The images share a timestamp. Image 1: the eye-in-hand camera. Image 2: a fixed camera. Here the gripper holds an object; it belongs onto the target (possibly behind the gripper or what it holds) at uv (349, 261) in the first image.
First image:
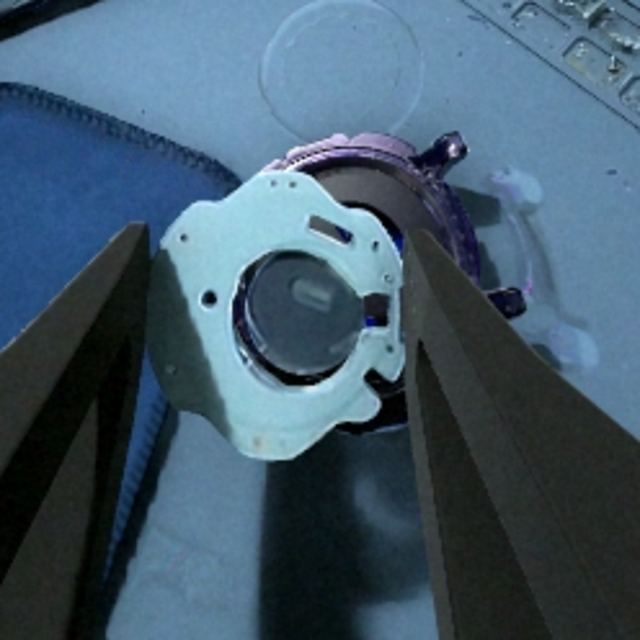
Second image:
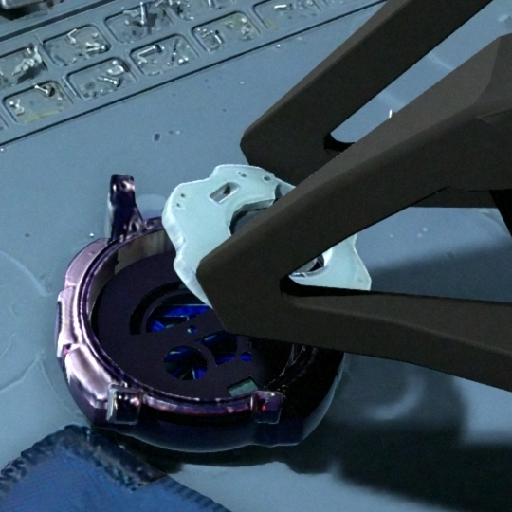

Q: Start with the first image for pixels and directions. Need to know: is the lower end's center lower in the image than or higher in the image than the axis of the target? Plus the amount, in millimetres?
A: lower, 11 mm

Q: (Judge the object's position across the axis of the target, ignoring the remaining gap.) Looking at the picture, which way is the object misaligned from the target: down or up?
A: Down

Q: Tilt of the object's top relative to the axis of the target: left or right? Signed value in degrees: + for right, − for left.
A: 9.3

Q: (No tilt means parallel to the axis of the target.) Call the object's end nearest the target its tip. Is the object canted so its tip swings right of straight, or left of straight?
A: Left

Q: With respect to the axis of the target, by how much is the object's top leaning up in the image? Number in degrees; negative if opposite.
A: -14.3

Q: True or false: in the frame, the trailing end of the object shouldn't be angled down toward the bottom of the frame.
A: True

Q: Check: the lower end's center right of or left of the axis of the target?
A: left

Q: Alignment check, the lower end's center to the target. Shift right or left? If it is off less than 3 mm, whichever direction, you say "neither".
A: right
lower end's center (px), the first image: (277, 304)
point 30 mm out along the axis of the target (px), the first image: (327, 229)
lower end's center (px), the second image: (263, 256)
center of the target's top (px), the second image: (192, 328)
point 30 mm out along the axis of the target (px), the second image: (208, 223)
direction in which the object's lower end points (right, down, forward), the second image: [-0.36, 0.65, 0.67]
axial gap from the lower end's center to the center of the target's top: 33 mm
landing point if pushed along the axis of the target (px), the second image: (243, 372)
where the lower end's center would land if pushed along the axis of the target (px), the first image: (312, 326)

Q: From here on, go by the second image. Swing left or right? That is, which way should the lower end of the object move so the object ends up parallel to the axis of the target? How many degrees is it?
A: right, 15.1 degrees
